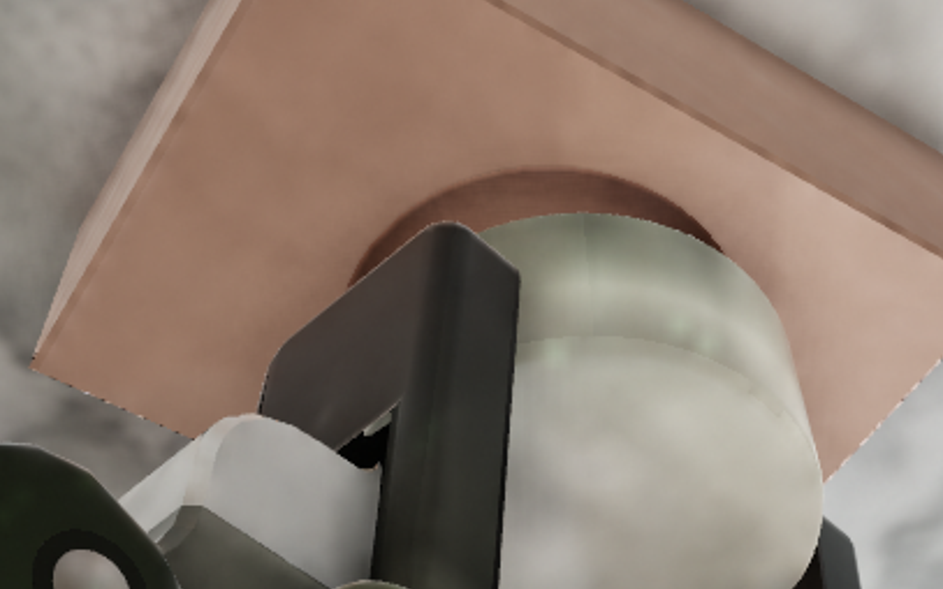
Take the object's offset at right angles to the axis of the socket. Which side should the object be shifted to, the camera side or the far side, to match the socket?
The far side, 4.4 mm.

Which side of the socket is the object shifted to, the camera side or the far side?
The camera side, 4.4 mm.

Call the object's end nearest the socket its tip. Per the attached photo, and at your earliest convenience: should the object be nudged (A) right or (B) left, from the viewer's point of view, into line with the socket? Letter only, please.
B

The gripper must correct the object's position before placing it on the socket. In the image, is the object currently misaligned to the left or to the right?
To the right

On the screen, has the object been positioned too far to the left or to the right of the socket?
It has been positioned too far to the right.
